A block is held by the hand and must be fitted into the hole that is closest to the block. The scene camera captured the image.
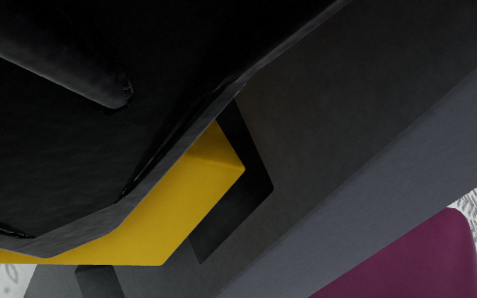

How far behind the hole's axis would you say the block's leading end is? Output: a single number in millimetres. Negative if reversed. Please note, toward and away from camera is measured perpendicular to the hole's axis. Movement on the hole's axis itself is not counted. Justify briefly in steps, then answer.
Leading end at (173,167), hole at (202,161)
Gap along the axis ≈ 6.2 mm
Pushed straight in, it lands at (202,164)
Its miss has a component of 0.8 px away from the viewer
Scale that way ≈ 2.96 px/mm
Offset = 0.8 / 2.96 = 0.3 mm
Final answer: 0.3

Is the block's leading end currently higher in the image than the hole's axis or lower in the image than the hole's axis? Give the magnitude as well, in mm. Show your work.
Leading end at (173,167), hole at (202,161)
Gap along the axis ≈ 6.2 mm
Pushed straight in, it lands at (202,164)
Its miss has a component of 2.6 px toward the bottom of the picture
Scale that way ≈ 5.65 px/mm
Offset = 2.6 / 5.65 = 0.5 mm
Final answer: 0.5 mm lower

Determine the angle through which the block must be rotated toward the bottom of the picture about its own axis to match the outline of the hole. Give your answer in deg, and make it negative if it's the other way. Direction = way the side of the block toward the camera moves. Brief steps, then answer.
Across its leading end, its midline runs from (136,214) to (214,113)
Matched to the hole, that would run from (132,203) to (220,125)
So it's rolled about 11° toward the top of the picture
Final answer: 11

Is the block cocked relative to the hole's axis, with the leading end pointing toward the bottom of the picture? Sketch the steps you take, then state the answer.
Leading end at (173,167)
10 mm back along its center line: (127,158)
If it were straight, that would be at (121,173)
The difference has a component of 13.5 px toward the top of the picture
At about 6.26 px/mm, that's 13.5 / 6.26 = 2.2 mm
Its tail end leans asin(2.2 / 10) = 13° that way, so its leading end points toward the bottom of the picture
Final answer: yes

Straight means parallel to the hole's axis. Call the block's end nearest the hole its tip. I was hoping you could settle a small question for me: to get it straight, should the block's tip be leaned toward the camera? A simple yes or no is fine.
Yes

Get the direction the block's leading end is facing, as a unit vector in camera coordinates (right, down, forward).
[0.65, -0.04, 0.76]

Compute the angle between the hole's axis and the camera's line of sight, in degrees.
57
